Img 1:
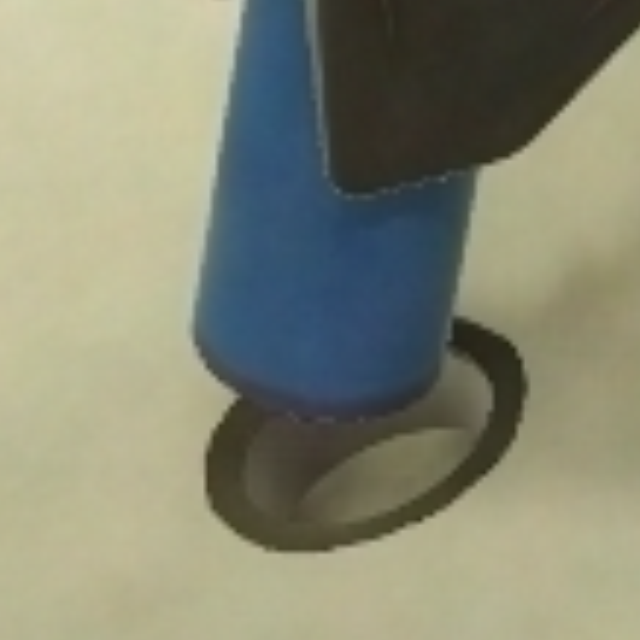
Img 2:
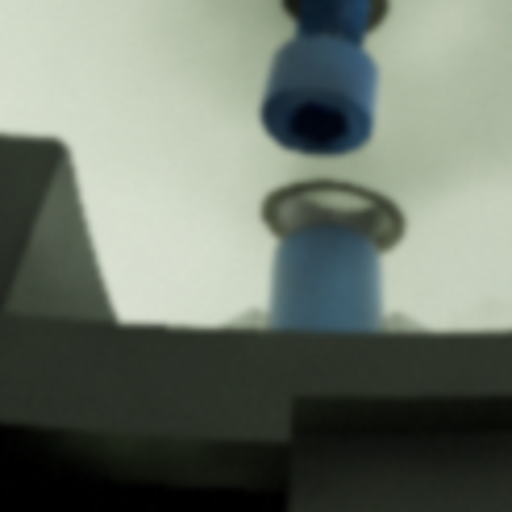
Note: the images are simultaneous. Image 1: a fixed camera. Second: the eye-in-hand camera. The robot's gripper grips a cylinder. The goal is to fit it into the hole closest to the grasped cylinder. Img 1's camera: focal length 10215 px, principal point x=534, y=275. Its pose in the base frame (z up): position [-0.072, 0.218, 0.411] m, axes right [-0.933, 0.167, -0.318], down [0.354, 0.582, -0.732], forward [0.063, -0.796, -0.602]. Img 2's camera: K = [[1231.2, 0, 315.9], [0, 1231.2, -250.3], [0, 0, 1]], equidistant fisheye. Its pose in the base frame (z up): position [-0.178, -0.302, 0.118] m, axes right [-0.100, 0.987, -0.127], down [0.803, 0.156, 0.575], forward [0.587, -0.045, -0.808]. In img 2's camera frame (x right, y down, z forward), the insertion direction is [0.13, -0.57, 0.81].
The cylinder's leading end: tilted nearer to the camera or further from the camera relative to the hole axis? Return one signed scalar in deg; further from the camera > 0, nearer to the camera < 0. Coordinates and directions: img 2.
27
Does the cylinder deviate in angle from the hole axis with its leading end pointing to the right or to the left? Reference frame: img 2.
Left
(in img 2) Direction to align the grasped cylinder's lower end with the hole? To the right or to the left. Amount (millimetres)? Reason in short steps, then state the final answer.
Leading end at x=326, y=265, hole at x=334, y=221
Gap along the axis ≈ 7.6 mm
Pushed straight in, it lands at x=332, y=223
Its miss has a component of 1.3 px to the left
Scale that way ≈ 6.61 px/mm
Offset = 1.3 / 6.61 = 0.2 mm
Final answer: 0.2 mm right
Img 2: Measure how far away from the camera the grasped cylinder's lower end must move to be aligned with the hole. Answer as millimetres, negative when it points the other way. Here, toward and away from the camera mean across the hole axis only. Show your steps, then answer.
Img 2: leading end at x=326, y=265, hole at x=334, y=221
Img 1: leading end at x=317, y=346, hole at x=364, y=431
Let g be the gap along the axis, d the offset away from img 2's camera, and s the offset to the right in img 2
s ≈ -0.2 mm
In img 2 it looks 6.7 mm out along the axis: 0.84 g + 0.54 d = 6.7
In img 1 it looks -0.5 mm across the axis (right is positive): -1.0 d - 0.07 s = -0.5
Solving: g = 7.6 mm, d = 0.5 mm
Final answer: -0.5
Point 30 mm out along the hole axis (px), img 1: x=205, y=81
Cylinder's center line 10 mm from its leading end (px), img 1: x=338, y=222
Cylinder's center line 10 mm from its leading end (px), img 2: x=326, y=302
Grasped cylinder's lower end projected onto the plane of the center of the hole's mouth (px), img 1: x=356, y=433
